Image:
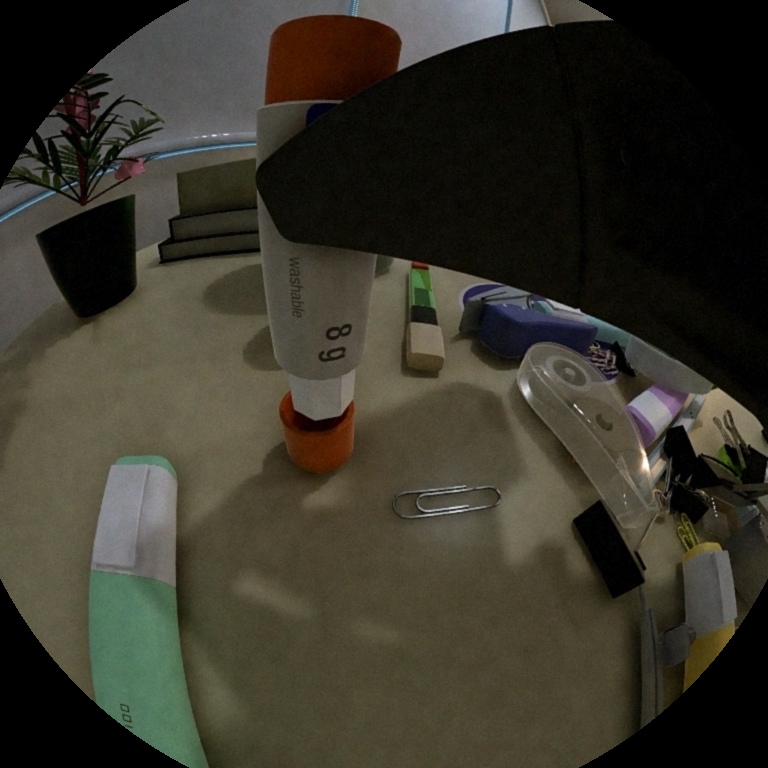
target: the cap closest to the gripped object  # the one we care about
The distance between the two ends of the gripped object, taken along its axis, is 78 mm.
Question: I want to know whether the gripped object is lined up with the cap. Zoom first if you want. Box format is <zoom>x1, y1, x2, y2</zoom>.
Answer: <zoom>190, 210, 530, 550</zoom>
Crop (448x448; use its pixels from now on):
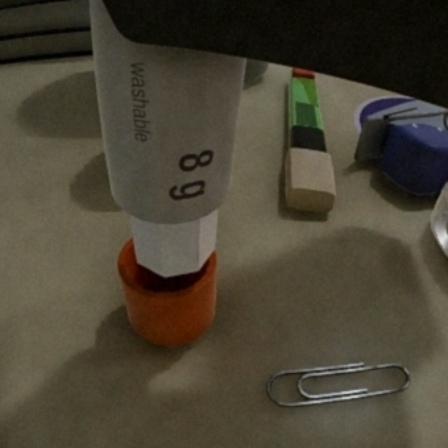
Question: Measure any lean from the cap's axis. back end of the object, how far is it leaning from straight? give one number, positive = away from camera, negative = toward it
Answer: -6°
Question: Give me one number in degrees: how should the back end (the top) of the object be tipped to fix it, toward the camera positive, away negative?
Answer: -6°
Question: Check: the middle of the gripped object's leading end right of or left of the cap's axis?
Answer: right
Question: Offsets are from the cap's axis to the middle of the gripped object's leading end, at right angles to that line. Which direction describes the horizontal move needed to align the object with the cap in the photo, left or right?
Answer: Left
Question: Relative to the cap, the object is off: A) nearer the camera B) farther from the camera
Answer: A
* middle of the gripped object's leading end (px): x=173, y=243
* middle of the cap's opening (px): x=166, y=259
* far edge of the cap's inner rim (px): x=165, y=229
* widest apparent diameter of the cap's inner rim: 86 px
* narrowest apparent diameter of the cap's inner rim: 63 px
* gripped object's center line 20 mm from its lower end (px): x=170, y=164
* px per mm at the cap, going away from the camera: 3.4
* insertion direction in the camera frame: [-0.10, 0.74, 0.66]
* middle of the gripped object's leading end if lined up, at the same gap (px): x=165, y=239
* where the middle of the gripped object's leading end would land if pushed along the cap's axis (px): x=174, y=262
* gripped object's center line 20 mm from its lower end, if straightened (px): x=169, y=156
